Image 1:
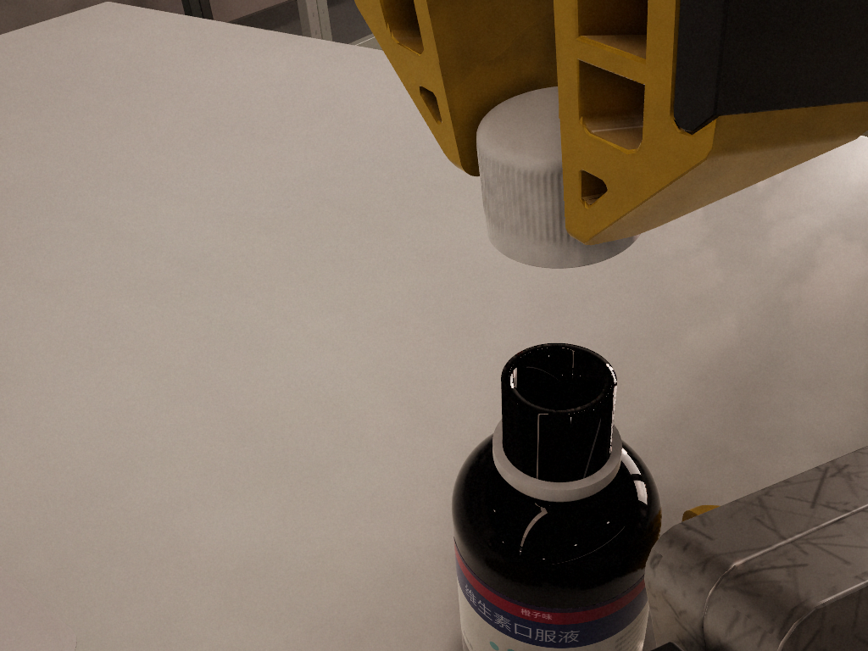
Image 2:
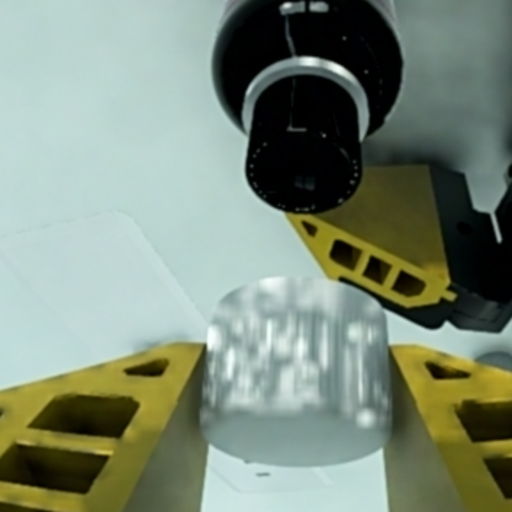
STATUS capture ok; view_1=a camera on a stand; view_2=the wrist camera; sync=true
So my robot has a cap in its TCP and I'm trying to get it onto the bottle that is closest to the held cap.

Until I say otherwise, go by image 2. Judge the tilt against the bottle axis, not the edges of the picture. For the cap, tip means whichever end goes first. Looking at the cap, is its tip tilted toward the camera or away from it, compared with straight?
toward
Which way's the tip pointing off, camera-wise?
Toward the camera.
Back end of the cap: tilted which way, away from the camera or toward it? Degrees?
Away from the camera, 6°
